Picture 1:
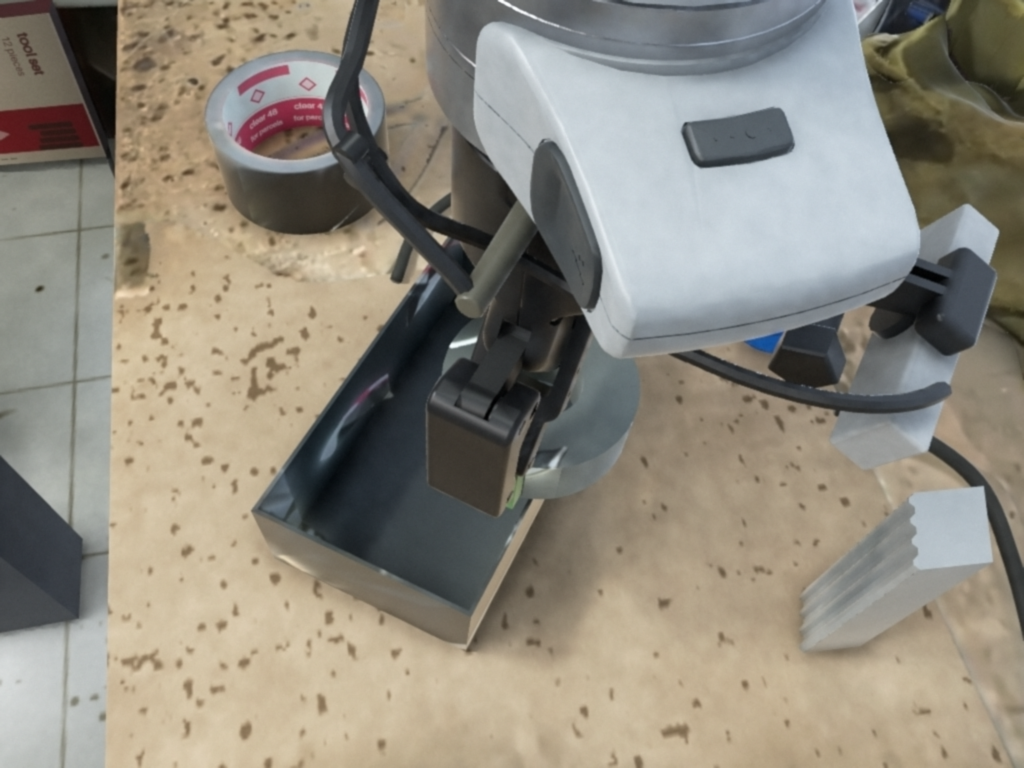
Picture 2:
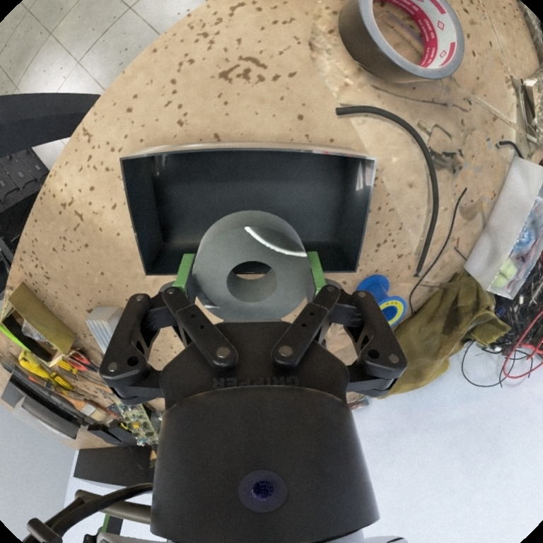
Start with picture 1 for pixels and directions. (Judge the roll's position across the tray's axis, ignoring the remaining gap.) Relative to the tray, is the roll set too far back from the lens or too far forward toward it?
Too far forward toward the lens, 11.6 mm.
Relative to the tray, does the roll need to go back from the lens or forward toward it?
Back from the lens, 11.6 mm.
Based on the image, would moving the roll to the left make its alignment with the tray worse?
No
